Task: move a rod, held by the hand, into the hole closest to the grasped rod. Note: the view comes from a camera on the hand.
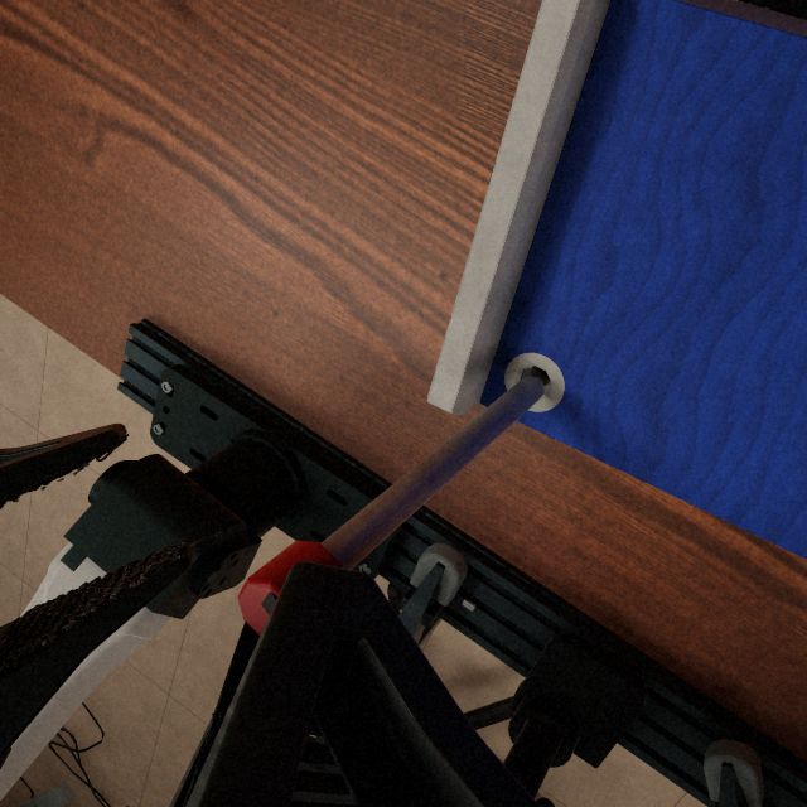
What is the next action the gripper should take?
Move the rod 2.2 mm left and 1.3 mm down in the image. Then guide it straight in.
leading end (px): (538, 383)
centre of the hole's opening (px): (534, 382)
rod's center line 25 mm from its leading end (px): (502, 413)
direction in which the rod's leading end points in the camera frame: [0.50, -0.34, 0.80]
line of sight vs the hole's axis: 29 degrees
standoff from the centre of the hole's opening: 2.8 mm
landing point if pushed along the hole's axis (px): (541, 379)
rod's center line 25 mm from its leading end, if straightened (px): (504, 415)
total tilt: 2 degrees
